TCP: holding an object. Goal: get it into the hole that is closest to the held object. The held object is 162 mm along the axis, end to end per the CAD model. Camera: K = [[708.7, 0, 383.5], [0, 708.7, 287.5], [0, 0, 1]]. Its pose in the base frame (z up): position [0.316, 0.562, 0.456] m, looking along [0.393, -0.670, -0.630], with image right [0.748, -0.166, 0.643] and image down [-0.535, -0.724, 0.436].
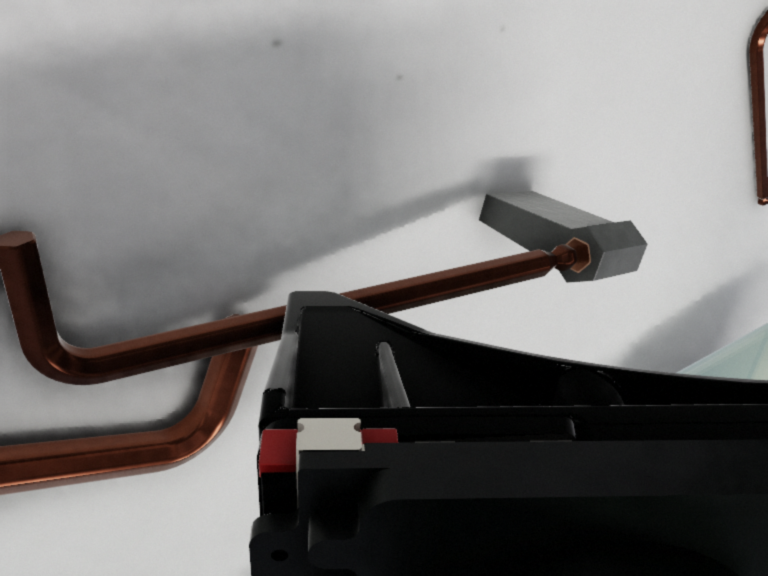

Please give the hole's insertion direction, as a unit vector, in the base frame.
[0.88, -0.47, 0.00]
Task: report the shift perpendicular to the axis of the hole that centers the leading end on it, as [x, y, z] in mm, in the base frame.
[0.0, 0.1, 0.2]
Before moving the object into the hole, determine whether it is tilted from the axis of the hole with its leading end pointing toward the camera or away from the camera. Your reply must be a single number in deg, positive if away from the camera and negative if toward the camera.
-17
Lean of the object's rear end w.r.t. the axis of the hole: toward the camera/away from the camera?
Away
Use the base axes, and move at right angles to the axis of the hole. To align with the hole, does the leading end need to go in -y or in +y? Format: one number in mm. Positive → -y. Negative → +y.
-0.1
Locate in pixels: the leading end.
[572, 255]
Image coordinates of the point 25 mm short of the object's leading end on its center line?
[510, 269]
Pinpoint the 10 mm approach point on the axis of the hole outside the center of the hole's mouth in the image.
[558, 258]
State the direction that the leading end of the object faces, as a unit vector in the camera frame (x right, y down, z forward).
[0.89, -0.19, 0.42]
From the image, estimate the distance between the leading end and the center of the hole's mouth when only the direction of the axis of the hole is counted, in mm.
1.6
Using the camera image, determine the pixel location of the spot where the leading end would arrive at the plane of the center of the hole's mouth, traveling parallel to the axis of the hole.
[575, 255]
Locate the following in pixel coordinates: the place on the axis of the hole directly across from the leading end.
[573, 255]
